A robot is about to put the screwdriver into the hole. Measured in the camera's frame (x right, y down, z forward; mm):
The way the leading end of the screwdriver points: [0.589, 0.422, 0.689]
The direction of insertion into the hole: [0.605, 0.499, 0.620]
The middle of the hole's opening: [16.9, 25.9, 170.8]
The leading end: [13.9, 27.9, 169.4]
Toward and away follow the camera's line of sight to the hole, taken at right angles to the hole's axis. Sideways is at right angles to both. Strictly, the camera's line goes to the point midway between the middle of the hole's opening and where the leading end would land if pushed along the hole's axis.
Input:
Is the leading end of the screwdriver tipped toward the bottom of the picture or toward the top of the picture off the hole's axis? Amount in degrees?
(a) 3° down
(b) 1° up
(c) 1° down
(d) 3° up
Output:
d
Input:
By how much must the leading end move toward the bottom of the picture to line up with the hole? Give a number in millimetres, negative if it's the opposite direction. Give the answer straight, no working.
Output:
-3
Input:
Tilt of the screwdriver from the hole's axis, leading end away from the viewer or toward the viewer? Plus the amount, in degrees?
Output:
5° away
